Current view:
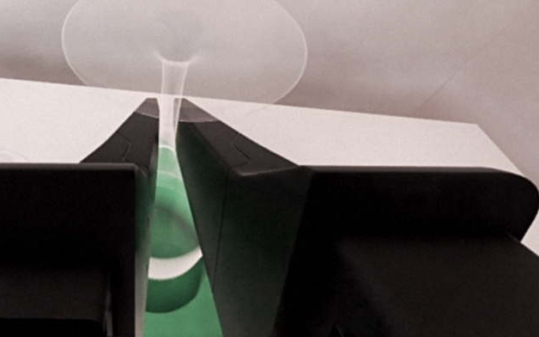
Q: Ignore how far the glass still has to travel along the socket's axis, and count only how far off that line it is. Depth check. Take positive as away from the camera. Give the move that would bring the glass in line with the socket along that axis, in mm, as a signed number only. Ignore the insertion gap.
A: -9.6
